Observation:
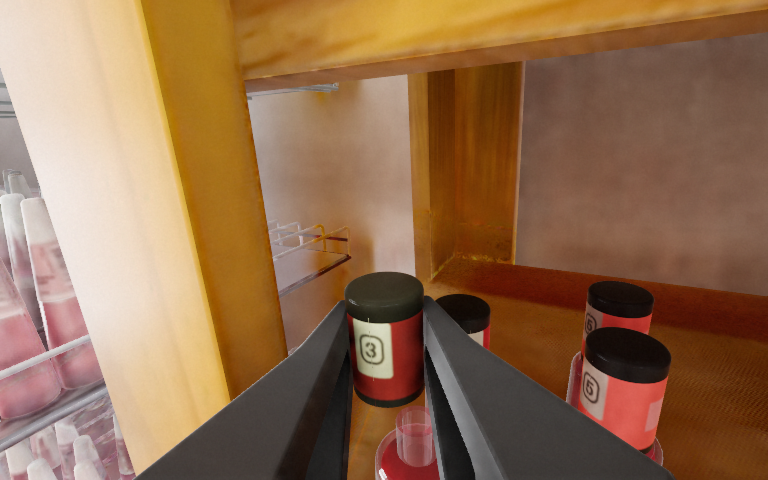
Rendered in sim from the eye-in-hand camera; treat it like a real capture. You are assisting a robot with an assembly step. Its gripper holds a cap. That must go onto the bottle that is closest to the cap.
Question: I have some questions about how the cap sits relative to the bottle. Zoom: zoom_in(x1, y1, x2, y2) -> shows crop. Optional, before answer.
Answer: zoom_in(280, 180, 550, 450)
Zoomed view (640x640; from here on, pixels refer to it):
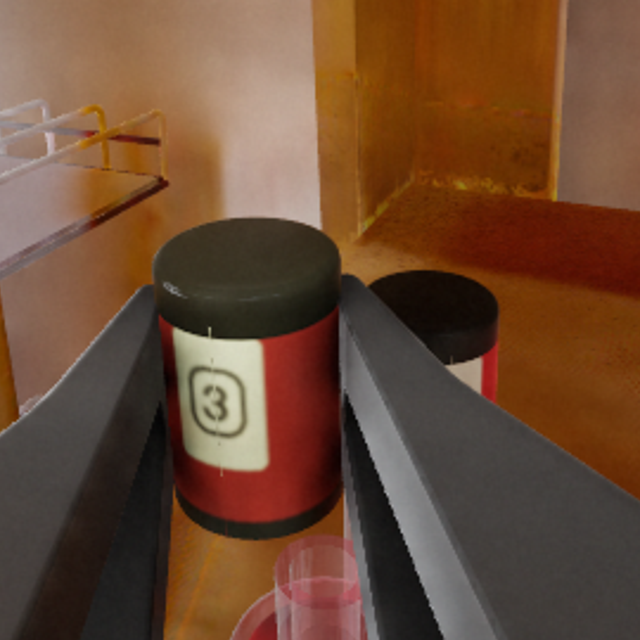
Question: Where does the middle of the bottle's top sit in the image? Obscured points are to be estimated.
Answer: x=323, y=570
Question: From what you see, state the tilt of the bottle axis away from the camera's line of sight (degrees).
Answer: 46.8°
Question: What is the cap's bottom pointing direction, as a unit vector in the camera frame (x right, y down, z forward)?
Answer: [0.05, 0.95, 0.31]
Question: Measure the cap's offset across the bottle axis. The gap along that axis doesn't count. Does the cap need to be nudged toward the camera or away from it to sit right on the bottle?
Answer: Toward it
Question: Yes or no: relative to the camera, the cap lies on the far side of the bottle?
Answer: Yes
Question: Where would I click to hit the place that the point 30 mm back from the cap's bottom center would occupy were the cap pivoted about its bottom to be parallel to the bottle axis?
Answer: x=246, y=264
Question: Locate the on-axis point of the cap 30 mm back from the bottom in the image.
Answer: x=246, y=264
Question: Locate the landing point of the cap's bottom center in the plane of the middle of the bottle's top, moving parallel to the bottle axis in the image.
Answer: x=264, y=566
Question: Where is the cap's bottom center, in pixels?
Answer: x=259, y=478
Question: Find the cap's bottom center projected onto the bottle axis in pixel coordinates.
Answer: x=320, y=481
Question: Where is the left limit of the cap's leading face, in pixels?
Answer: x=174, y=481
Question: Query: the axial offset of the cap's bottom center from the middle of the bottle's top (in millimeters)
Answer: 13.8 mm
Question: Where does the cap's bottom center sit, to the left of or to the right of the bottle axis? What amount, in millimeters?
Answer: left, 7.7 mm
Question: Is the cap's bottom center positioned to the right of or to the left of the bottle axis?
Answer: left
